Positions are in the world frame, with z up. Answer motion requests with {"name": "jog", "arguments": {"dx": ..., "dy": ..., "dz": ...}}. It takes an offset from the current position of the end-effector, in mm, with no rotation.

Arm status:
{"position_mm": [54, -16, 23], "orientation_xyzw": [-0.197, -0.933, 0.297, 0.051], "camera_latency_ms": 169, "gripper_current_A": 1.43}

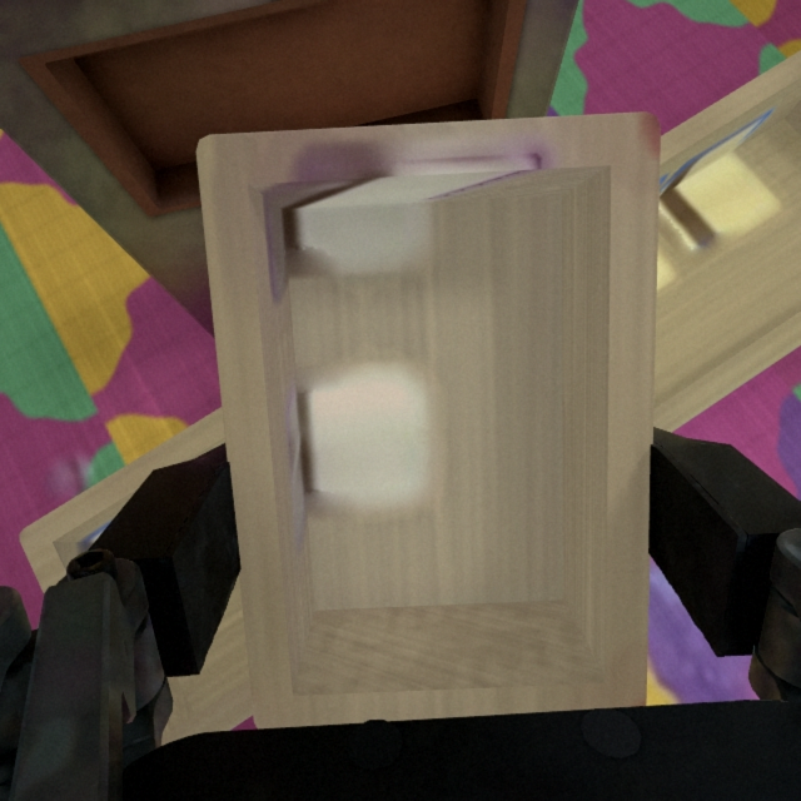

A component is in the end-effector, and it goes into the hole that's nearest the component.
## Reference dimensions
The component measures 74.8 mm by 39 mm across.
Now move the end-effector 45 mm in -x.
{"name": "jog", "arguments": {"dx": -45, "dy": 0, "dz": 0}}
